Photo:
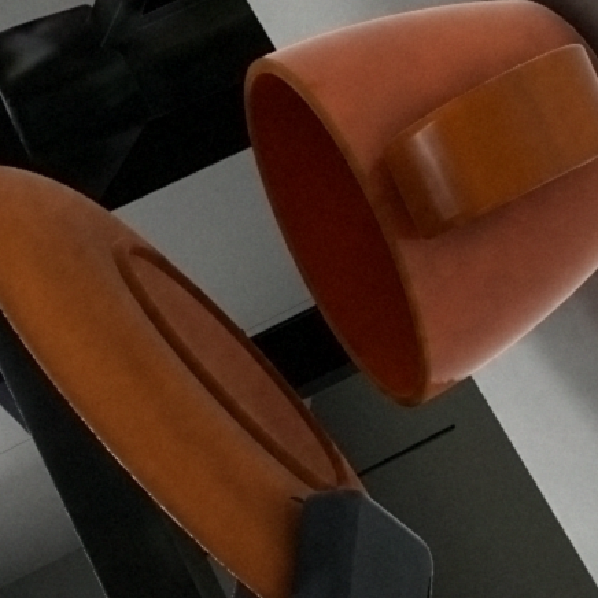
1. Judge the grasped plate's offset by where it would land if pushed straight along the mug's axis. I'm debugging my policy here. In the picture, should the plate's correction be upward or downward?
Upward

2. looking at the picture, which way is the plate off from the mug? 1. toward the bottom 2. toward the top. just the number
1

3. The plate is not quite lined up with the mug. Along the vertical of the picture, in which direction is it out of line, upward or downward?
Downward

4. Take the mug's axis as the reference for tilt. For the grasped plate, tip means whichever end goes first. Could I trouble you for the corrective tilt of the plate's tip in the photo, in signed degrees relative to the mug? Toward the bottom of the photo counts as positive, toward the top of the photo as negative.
+16°

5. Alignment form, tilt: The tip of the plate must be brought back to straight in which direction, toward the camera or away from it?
The tip must be brought back 15° away from the camera.

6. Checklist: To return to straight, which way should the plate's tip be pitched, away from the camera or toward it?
The tip should be pitched 15° away from the camera.

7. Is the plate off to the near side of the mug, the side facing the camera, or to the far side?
near

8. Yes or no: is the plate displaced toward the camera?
Yes

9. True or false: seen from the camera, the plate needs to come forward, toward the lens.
False
